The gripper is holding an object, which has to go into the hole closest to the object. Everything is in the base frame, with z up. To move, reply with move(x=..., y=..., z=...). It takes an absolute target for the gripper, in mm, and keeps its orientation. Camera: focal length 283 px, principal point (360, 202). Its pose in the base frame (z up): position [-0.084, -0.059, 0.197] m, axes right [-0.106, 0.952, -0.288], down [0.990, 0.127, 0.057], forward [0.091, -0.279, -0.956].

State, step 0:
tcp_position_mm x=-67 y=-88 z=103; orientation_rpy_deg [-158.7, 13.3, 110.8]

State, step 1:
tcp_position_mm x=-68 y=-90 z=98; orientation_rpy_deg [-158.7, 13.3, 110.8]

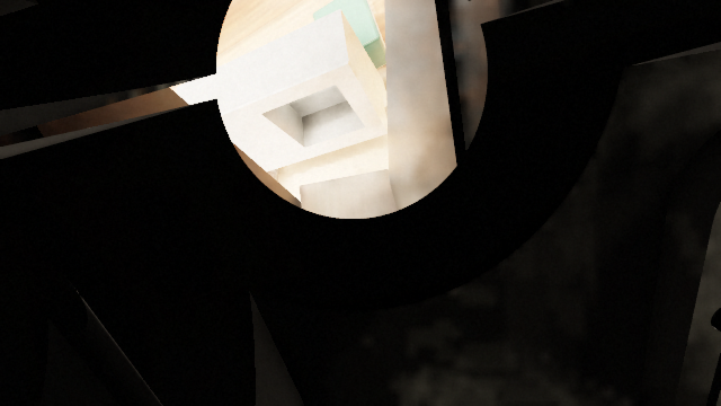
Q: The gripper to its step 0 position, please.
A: move(x=-67, y=-88, z=103)
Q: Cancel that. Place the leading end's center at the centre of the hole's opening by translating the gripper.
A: move(x=-96, y=-111, z=85)
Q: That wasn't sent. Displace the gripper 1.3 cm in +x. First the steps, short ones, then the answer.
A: Now at x=-68 y=-90 z=98
Move by x=13 y=0 z=0
x: -68 + 13 = -55
y: -90 + 0 = -90
z: 98 + 0 = 98
=> move(x=-55, y=-90, z=98)
